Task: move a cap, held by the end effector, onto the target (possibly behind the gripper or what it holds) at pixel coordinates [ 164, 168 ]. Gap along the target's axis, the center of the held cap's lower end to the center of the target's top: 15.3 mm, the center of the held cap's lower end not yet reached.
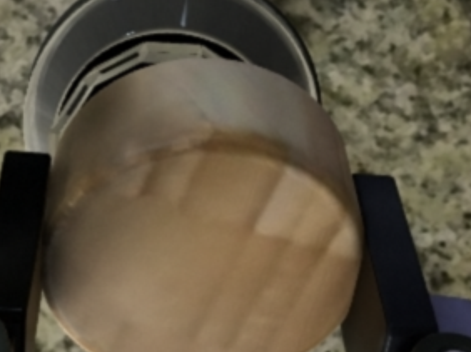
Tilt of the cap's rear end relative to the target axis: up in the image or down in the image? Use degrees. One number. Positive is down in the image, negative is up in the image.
25
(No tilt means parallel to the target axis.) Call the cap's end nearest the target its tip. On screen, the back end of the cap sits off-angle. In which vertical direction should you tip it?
Up
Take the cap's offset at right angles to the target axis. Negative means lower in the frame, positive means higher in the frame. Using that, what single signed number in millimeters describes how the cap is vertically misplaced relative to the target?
+0.7 mm
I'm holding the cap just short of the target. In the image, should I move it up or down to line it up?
down
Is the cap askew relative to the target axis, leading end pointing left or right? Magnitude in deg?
Left, 1°
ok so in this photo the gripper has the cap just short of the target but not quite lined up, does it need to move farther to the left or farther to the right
farther to the left
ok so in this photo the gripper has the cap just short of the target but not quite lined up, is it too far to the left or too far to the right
too far to the right
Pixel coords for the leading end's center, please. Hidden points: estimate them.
(202,182)
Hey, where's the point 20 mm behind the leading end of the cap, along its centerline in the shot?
(204,262)
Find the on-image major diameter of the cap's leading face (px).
296 px
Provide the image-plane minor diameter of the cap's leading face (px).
234 px
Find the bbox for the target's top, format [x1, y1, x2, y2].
[46, 51, 281, 281]
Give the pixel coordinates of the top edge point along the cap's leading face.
(201,55)
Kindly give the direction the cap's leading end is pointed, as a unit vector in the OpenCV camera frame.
[-0.08, -0.54, 0.84]
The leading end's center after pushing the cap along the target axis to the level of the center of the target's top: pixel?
(202,164)
